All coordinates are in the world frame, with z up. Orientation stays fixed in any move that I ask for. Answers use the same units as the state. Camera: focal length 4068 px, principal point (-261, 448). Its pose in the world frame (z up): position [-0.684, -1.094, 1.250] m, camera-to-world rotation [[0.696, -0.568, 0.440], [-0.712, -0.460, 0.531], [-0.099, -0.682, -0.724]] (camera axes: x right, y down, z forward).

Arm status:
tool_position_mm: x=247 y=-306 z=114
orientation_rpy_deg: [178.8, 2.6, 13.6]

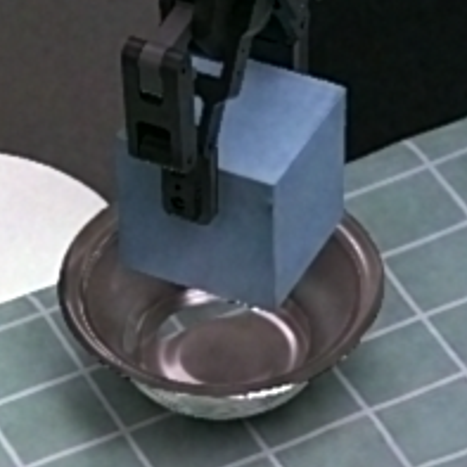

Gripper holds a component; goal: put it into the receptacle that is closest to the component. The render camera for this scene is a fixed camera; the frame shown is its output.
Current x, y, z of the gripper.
x=247 y=-306 z=114
